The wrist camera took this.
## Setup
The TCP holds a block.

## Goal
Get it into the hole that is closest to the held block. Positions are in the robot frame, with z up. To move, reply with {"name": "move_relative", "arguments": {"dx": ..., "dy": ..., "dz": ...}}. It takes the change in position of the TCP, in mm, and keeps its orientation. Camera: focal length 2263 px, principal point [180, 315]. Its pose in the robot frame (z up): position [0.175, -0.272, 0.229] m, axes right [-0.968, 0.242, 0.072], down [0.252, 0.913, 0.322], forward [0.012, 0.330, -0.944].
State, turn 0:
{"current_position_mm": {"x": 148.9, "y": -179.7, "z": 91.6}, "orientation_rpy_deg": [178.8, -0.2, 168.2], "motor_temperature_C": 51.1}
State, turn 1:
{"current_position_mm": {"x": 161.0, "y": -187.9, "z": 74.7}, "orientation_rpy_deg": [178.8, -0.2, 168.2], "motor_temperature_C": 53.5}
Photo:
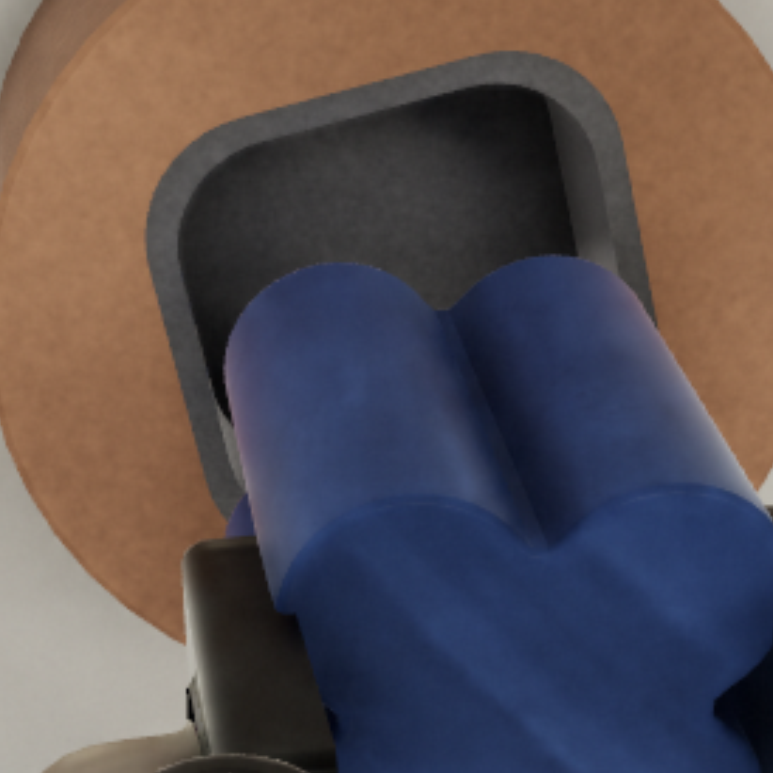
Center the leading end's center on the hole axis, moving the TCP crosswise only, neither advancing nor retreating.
{"name": "move_relative", "arguments": {"dx": -1.8, "dy": -8.3, "dz": 0.0}}
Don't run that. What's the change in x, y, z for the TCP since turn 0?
{"x": 12.1, "y": -8.2, "z": -16.9}
